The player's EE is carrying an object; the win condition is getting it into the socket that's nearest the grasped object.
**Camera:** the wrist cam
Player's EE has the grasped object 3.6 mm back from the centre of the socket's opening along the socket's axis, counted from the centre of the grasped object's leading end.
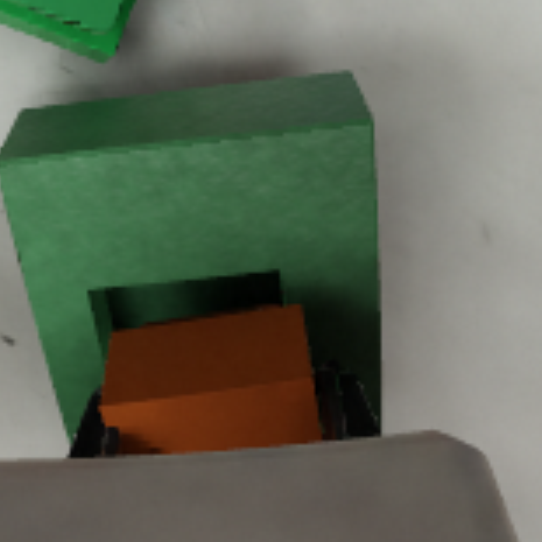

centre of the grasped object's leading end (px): (221, 371)
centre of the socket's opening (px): (196, 357)
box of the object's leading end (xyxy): [131, 299, 304, 433]
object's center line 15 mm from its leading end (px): (222, 428)
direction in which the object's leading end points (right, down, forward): [0.01, -0.39, 0.92]
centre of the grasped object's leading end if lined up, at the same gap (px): (196, 370)
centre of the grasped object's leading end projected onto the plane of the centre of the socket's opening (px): (221, 358)
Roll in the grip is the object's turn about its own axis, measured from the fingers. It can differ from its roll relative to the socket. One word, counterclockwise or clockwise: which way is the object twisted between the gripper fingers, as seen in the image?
counterclockwise
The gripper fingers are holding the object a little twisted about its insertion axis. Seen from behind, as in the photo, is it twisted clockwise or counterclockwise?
Counterclockwise
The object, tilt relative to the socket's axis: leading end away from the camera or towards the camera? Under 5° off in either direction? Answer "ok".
ok
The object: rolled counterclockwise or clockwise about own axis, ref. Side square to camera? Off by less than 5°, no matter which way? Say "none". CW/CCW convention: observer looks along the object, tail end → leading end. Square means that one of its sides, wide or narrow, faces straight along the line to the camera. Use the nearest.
counterclockwise
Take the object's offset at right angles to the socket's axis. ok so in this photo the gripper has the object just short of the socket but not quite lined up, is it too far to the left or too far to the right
too far to the right
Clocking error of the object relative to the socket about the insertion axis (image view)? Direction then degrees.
CCW 4 deg
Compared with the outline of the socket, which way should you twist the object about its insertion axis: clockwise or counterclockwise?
Twist it clockwise.
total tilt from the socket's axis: 1°
